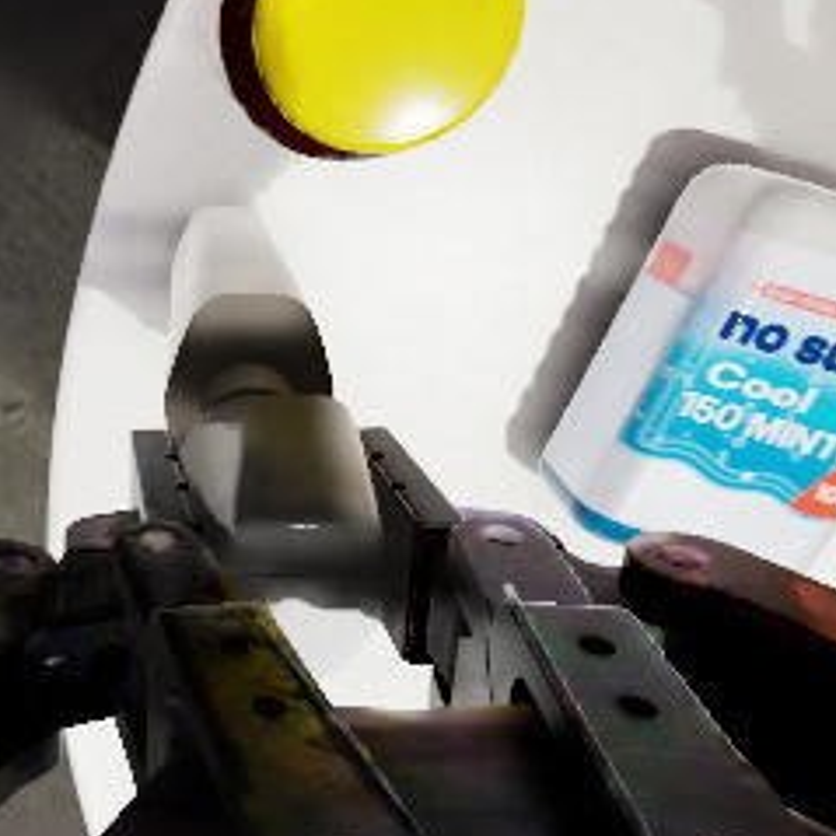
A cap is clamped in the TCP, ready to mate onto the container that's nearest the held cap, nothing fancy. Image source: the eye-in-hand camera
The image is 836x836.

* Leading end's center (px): (262,489)
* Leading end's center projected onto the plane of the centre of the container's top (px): (254,443)
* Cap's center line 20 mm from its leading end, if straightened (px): (274,551)
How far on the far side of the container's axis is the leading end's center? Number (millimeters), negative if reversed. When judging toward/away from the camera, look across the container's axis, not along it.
+1.9
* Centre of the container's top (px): (254,433)
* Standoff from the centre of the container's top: 18.6 mm
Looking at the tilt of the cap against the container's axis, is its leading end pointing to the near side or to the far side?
Near side
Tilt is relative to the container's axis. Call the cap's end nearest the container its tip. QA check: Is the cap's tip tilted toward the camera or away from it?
The tip is tilted 26.7° toward the camera.
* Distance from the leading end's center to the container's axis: 2.0 mm
